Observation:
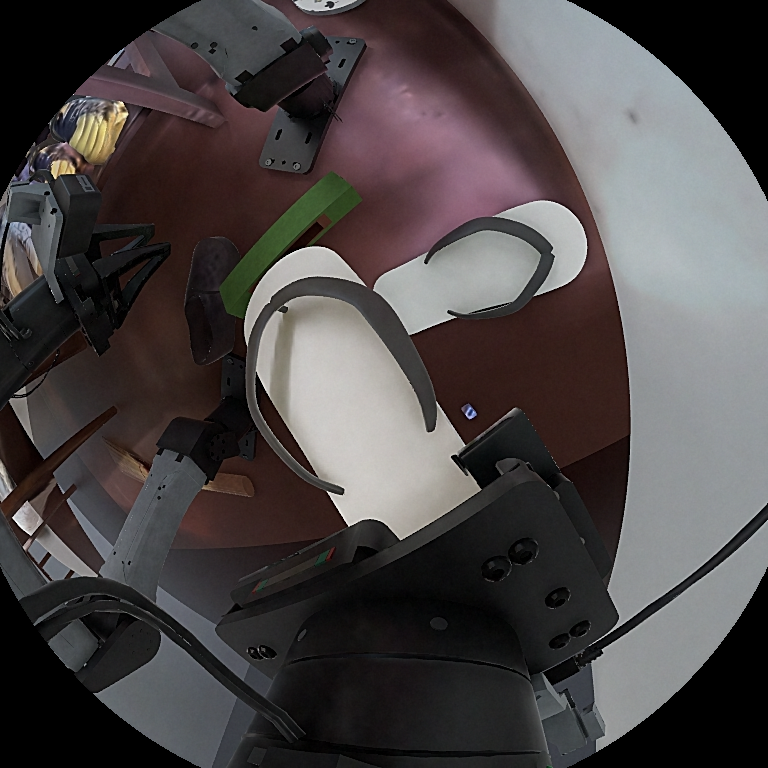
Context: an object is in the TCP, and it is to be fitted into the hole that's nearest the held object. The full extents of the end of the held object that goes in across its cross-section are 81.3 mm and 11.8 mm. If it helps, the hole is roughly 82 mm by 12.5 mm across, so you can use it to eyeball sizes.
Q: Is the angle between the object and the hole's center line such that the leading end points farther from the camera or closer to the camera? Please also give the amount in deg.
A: farther, 5 degrees

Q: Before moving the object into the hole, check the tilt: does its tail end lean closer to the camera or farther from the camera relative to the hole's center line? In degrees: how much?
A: closer, 5 degrees

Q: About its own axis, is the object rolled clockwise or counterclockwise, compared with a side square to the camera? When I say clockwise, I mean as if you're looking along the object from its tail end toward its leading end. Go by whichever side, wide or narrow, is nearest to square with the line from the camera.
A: counterclockwise

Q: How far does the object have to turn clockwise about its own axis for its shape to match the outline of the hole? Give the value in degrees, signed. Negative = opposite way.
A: -4
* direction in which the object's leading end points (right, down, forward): [-0.53, -0.75, 0.40]
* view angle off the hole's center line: 40 degrees
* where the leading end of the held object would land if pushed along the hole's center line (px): (270,262)
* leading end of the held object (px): (275,271)
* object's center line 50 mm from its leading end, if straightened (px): (295,307)
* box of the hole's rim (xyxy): [254, 221, 324, 289]

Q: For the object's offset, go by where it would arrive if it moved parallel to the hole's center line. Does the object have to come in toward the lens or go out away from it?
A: out

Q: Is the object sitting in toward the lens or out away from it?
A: in
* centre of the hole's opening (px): (288,256)
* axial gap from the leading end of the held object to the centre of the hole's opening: 13.7 mm
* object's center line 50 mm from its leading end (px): (293,304)
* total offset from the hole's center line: 17.7 mm
